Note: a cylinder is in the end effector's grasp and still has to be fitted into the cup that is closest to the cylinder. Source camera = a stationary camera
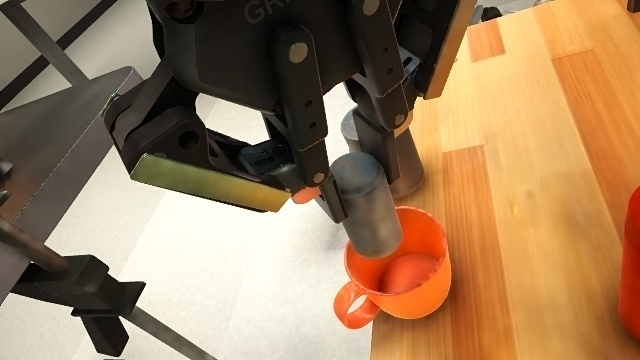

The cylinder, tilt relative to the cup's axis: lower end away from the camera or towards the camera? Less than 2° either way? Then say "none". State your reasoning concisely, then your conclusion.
Lower end at (377, 237)
50 mm back along its center line: (354, 177)
If it were straight, that would be at (343, 176)
The difference has a component of 5.6 px towards the camera
At about 1.4 px/mm, that's 5.6 / 1.4 = 4.0 mm
Its rear end leans asin(4.0 / 50) = 5° that way, so its lower end points away from the camera
Final answer: Away

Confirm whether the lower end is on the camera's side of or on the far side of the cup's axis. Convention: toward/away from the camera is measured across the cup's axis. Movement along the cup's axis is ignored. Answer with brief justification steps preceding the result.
Lower end at (377, 237), cup at (392, 247)
Gap along the axis ≈ 9.3 mm
Pushed straight in, it lands at (382, 247)
Its miss has a component of 5.1 px away from the camera
Scale that way ≈ 1.44 px/mm
Offset = 5.1 / 1.44 = 3.5 mm
Final answer: Far side

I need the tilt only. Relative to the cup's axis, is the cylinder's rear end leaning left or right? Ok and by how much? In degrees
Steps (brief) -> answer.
Lower end at (377, 237)
50 mm back along its center line: (354, 177)
If it were straight, that would be at (343, 176)
The difference has a component of 9.2 px right
At about 2.15 px/mm, that's 9.2 / 2.15 = 4.3 mm
Its rear end leans asin(4.3 / 50) = 5° that way, so its lower end points left
Final answer: 5° right
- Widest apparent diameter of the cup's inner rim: 99 px
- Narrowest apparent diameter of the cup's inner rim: 80 px
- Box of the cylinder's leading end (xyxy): [351, 216, 402, 259]
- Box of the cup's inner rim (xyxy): [346, 208, 443, 292]
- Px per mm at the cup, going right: 1.8
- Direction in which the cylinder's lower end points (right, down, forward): [0.30, 0.65, 0.70]
